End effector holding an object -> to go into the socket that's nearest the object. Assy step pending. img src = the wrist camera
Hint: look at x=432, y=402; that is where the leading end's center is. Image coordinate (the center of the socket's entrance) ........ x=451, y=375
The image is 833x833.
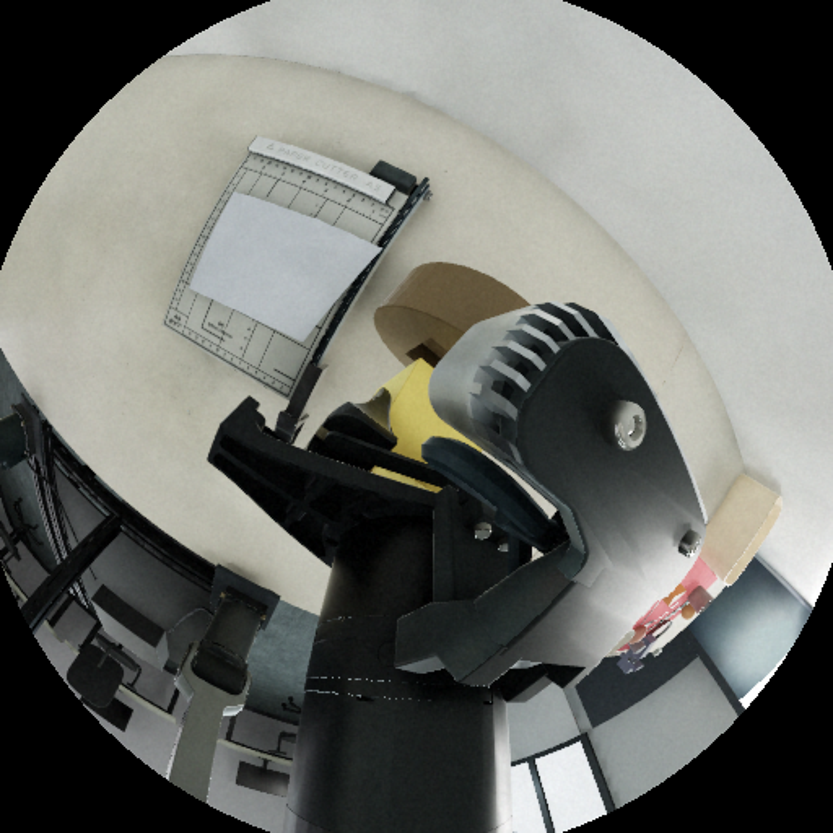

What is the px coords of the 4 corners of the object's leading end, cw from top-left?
x=377, y=388, x=420, y=356, x=494, y=419, x=440, y=435
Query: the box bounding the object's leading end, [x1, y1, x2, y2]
[377, 356, 494, 435]
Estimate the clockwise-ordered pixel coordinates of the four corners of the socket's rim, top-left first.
x=404, y=353, x=431, y=337, x=506, y=403, x=465, y=403
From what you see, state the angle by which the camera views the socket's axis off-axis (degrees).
72 degrees
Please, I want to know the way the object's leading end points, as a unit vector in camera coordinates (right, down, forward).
[0.41, -0.79, 0.46]
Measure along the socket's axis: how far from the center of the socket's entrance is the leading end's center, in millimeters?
22.6 mm
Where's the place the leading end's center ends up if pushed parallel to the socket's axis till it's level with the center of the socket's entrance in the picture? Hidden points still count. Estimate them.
x=451, y=375
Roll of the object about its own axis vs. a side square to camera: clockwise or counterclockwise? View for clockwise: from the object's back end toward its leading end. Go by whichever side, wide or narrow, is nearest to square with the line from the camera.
Clockwise
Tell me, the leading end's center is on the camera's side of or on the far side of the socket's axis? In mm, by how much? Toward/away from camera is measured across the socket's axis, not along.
Hard to tell from this view: somewhere between 3.0 mm to the camera's side and 13.0 mm to the far side. I'd look again from closer, or from another side.
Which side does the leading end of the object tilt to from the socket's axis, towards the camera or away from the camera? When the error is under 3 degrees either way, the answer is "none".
Away
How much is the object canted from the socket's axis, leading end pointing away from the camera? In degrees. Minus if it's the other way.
20
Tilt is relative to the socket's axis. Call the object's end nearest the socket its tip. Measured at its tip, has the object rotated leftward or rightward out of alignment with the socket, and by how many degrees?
Leftward, 8°
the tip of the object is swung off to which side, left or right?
left
